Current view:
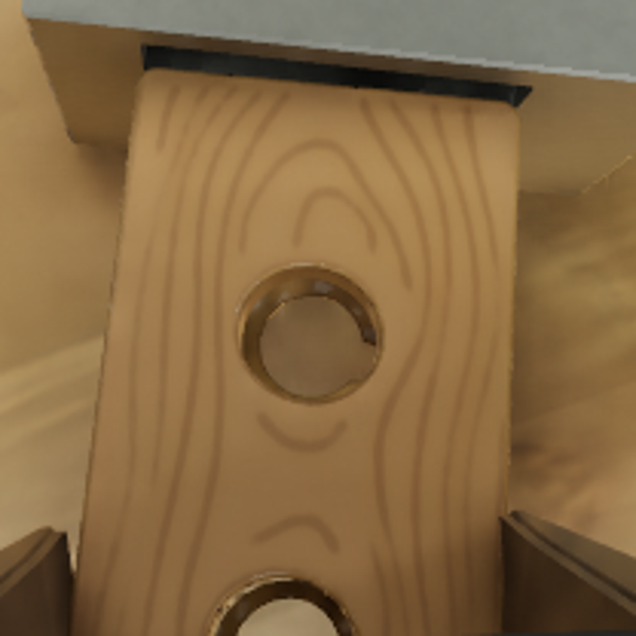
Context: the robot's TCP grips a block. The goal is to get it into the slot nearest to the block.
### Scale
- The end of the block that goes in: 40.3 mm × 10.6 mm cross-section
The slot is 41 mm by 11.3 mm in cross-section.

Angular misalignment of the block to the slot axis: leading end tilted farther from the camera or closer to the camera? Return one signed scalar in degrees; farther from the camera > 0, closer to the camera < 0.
7
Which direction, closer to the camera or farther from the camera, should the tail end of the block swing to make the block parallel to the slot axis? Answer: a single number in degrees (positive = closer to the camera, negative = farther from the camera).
-7
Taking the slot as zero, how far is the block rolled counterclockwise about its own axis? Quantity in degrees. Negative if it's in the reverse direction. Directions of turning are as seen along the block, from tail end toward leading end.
4
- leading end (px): [327, 90]
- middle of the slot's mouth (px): [334, 78]
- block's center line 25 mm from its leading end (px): [308, 318]
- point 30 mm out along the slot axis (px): [308, 361]
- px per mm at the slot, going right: 9.4
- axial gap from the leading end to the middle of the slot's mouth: 1 mm
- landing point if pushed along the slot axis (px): [328, 82]
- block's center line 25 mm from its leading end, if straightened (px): [306, 322]
